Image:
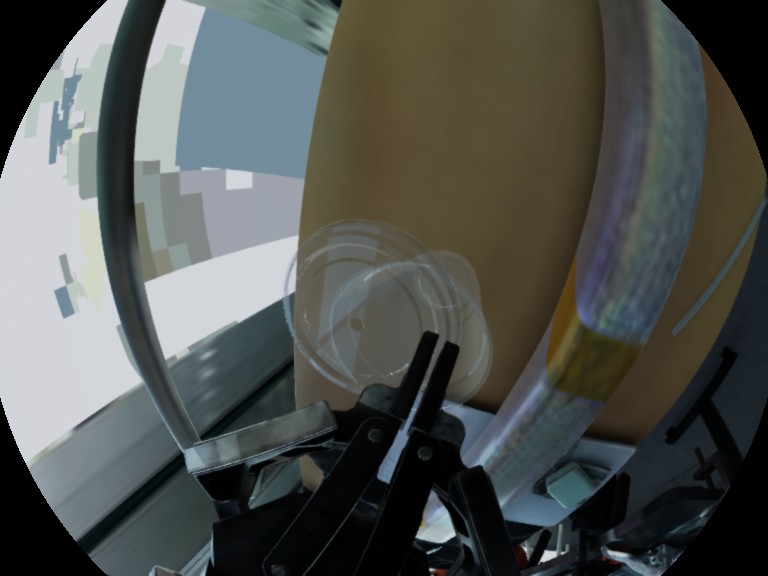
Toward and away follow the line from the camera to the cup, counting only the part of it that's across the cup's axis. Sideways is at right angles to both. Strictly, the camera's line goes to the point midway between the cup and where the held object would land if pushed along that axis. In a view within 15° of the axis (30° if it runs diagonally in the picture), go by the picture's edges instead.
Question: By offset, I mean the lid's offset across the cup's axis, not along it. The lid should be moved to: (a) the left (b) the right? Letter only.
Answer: b

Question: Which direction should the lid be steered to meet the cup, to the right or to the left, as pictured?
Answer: It should be steered to the right.

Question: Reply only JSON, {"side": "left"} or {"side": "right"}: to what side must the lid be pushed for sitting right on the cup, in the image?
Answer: {"side": "right"}

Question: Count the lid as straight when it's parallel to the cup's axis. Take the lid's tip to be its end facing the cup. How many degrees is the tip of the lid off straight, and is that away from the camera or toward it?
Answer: 1.6°, away from the camera

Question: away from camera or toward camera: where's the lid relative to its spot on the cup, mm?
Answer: toward camera, 3.7 mm

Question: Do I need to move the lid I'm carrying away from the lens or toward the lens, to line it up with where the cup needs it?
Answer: I need to move it away from the lens.

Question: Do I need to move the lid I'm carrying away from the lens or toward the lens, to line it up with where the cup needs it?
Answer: I need to move it away from the lens.
